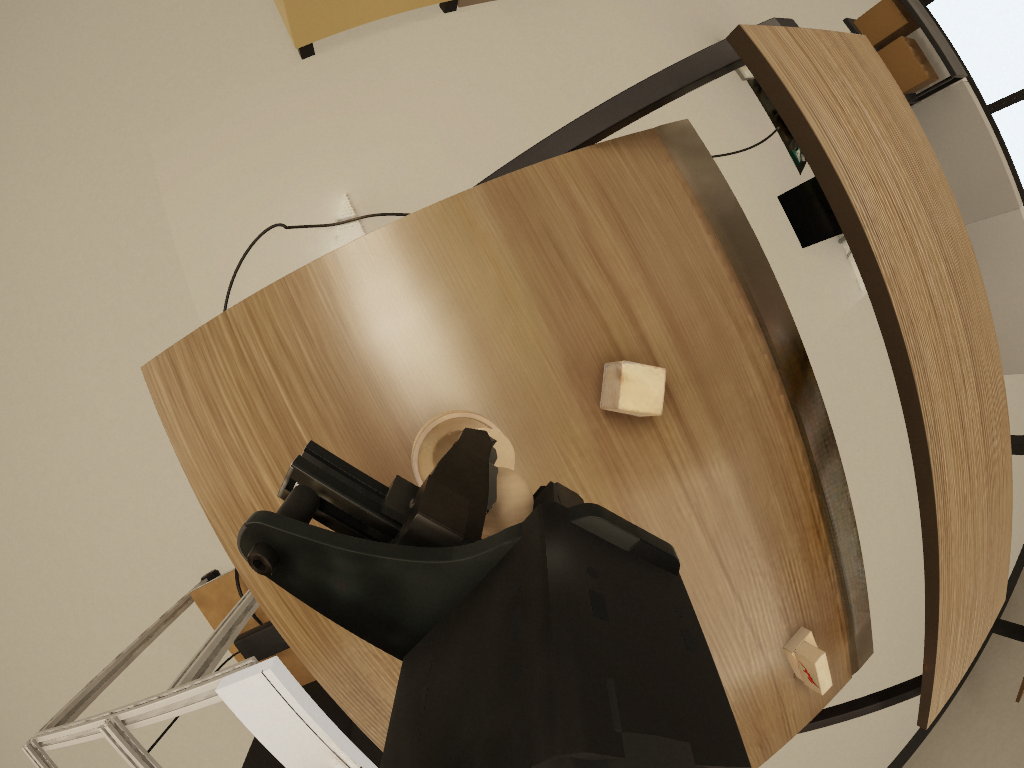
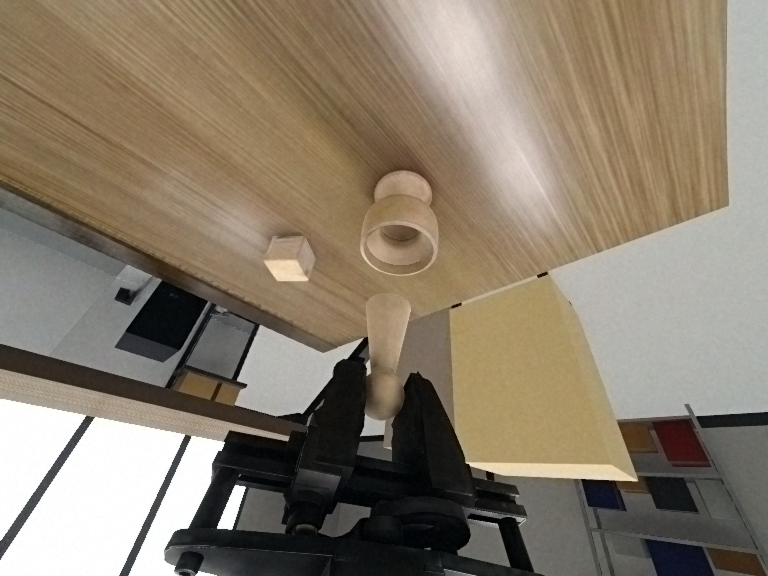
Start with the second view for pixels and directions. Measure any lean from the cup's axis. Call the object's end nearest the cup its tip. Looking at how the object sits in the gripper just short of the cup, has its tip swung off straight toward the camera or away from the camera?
Its tip has swung 8° away from the camera.
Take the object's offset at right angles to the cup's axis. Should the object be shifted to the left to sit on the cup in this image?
No
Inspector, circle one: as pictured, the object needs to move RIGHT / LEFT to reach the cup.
Right
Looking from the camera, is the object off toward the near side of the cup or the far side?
Far side
